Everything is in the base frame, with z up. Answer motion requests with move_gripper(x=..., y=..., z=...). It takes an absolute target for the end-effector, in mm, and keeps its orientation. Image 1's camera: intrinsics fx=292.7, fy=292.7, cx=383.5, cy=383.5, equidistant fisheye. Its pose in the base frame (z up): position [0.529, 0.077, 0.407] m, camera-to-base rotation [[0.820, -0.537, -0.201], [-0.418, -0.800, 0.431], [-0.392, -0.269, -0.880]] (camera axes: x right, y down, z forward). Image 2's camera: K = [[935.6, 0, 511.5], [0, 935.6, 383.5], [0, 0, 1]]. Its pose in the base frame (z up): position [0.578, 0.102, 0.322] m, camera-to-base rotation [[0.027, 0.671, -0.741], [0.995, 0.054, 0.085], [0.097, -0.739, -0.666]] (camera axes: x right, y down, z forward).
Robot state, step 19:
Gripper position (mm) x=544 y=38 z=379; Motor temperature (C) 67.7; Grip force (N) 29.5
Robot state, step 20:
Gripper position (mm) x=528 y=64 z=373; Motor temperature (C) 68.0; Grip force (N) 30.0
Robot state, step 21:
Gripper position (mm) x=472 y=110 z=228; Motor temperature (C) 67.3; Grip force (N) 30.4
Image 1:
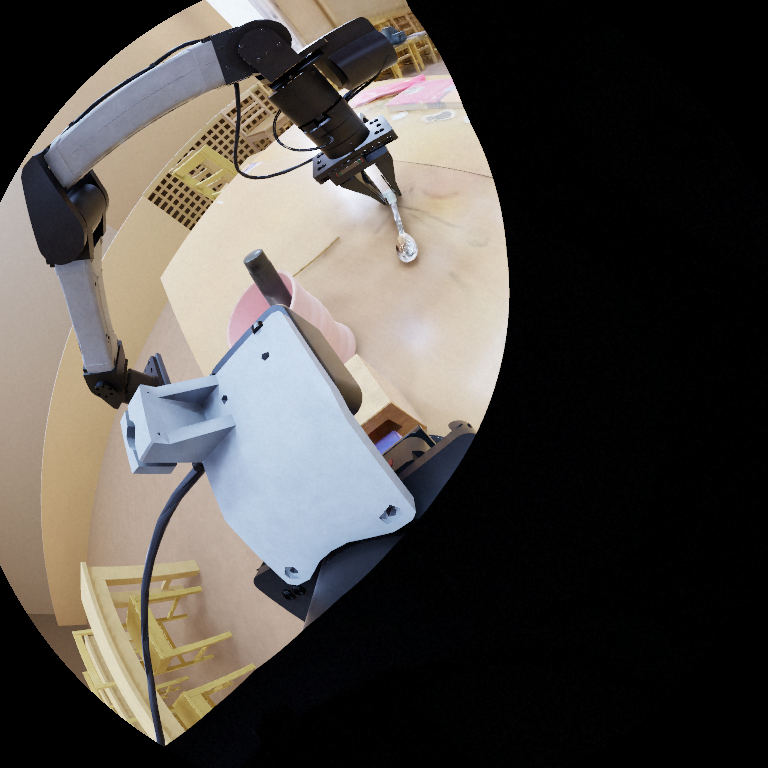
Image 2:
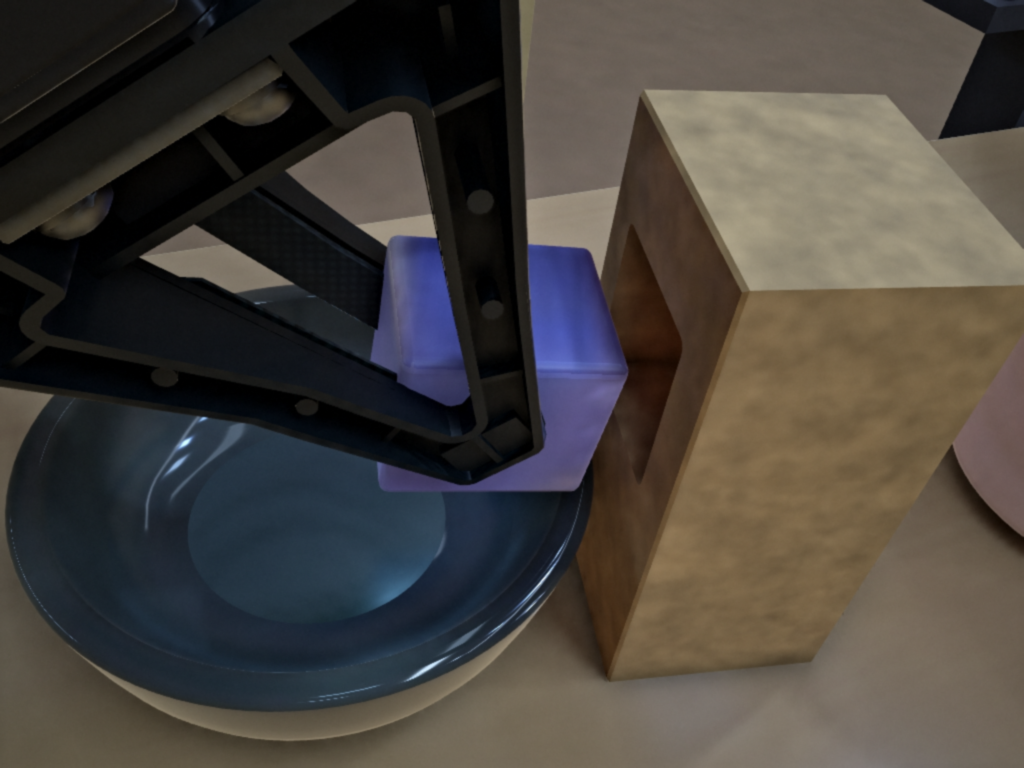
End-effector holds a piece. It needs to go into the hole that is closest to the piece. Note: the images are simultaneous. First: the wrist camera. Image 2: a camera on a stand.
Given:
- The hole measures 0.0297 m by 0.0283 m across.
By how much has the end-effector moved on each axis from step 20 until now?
x=-56 y=46 z=-145
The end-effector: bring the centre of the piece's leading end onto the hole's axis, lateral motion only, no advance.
move_gripper(x=474, y=110, z=233)
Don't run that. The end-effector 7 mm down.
move_gripper(x=472, y=110, z=221)
